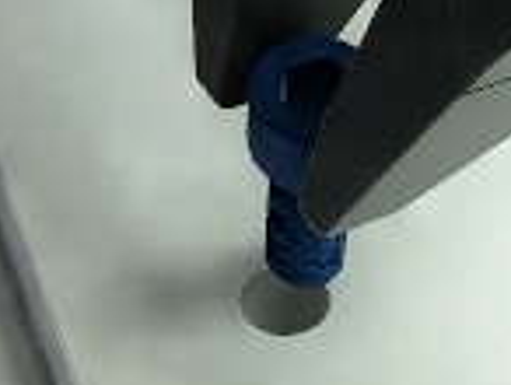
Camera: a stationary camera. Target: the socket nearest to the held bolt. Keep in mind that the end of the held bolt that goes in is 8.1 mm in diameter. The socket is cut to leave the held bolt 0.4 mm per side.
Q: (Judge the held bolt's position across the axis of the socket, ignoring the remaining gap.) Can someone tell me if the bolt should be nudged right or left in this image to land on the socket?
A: It should be nudged left.
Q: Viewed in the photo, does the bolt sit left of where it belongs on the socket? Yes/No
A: No
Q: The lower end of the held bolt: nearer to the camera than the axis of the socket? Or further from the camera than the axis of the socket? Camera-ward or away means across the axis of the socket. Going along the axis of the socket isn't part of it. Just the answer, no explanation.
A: further
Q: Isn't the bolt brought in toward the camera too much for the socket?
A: No
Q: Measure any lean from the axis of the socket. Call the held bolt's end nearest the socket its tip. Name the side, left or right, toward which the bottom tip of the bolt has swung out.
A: left
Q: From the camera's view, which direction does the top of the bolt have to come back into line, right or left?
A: Left
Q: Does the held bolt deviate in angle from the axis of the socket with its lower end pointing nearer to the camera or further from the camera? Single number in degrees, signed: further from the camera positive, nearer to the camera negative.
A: 9.7
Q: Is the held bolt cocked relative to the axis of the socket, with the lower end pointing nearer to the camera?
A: no
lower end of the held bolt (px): [304, 256]
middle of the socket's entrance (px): [284, 299]
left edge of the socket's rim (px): [239, 300]
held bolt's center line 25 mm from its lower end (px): [316, 111]
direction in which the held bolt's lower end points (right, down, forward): [-0.11, 0.42, 0.90]
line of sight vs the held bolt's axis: 32.0°
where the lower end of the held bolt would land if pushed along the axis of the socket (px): [304, 272]
